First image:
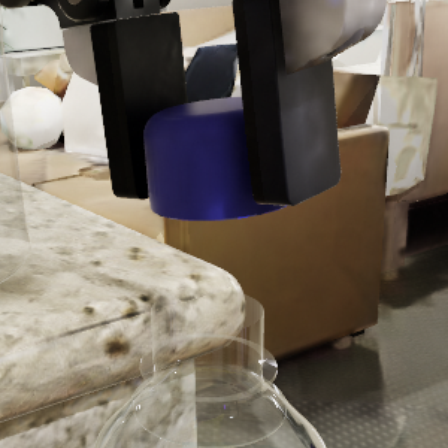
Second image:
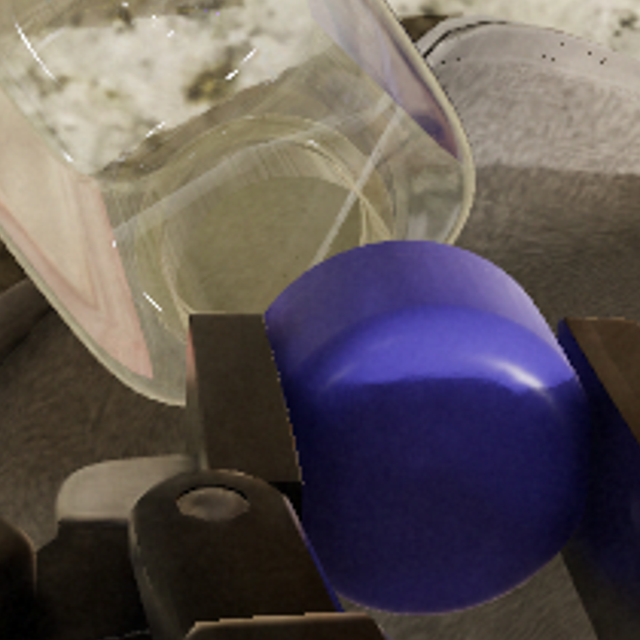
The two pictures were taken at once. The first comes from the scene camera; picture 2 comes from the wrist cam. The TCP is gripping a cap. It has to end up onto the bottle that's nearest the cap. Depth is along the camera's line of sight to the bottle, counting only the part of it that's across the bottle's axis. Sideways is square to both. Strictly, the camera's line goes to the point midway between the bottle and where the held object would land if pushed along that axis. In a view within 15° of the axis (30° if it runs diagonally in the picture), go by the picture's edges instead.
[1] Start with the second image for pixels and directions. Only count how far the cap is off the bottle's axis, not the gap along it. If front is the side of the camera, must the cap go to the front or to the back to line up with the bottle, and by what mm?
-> To the front, 4 mm.
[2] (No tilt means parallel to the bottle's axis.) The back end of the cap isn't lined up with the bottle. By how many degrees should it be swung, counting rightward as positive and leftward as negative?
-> +4°
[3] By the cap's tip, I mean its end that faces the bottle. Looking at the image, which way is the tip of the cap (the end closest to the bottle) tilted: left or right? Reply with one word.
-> right
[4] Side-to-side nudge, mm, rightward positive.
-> -5 mm
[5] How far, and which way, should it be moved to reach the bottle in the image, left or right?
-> 5 mm left
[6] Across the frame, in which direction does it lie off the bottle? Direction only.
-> right
